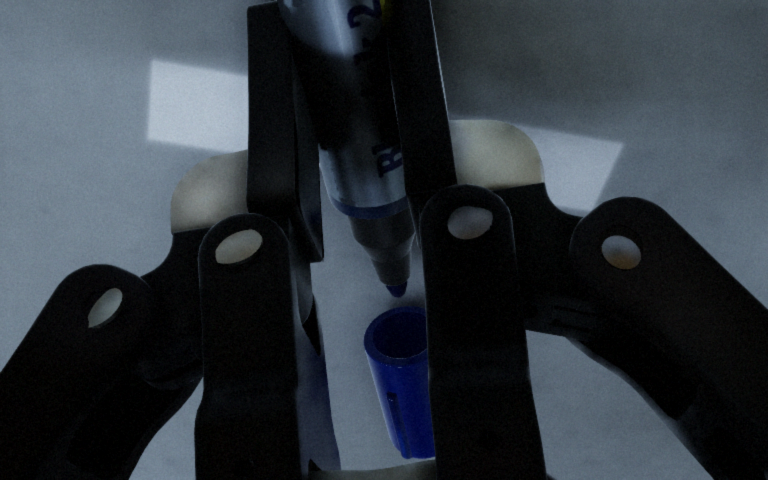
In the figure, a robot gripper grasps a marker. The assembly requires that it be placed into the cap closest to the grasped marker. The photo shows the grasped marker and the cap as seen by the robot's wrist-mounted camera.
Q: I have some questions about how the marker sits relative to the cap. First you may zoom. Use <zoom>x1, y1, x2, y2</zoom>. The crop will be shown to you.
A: <zoom>290, 220, 520, 450</zoom>
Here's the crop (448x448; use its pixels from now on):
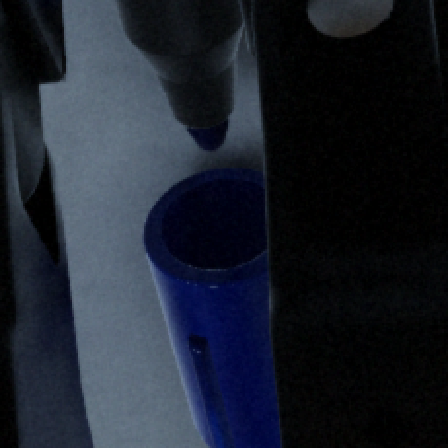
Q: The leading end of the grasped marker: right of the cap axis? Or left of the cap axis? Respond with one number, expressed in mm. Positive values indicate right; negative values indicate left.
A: 0.7
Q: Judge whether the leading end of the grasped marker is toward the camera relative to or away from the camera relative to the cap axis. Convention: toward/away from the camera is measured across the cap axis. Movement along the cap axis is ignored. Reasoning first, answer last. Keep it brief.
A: Leading end at [212, 148], cap at [221, 223]
Gap along the axis ≈ 9.2 mm
Pushed straight in, it lands at [224, 206]
Its miss has a component of 15.2 px away from the camera
Scale that way ≈ 6.48 px/mm
Offset = 15.2 / 6.48 = 2.3 mm
So: Away
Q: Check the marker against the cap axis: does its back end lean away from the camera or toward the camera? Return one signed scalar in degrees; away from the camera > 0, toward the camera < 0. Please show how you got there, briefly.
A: Leading end at [212, 148]
20 mm back along its center line: [185, 16]
If it were straight, that would be at [182, 5]
The difference has a component of 10.4 px toward the camera
At about 6.23 px/mm, that's 10.4 / 6.23 = 1.7 mm
Its back end leans asin(1.7 / 20) = 5° that way, so its leading end points away from the camera
So: -5
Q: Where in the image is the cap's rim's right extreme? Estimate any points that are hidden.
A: [282, 210]
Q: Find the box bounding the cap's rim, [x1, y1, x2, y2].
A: [161, 178, 282, 269]
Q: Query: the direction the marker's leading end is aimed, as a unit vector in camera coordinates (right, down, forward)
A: [0.15, 0.70, 0.70]
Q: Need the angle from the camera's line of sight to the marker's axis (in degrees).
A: 42 degrees
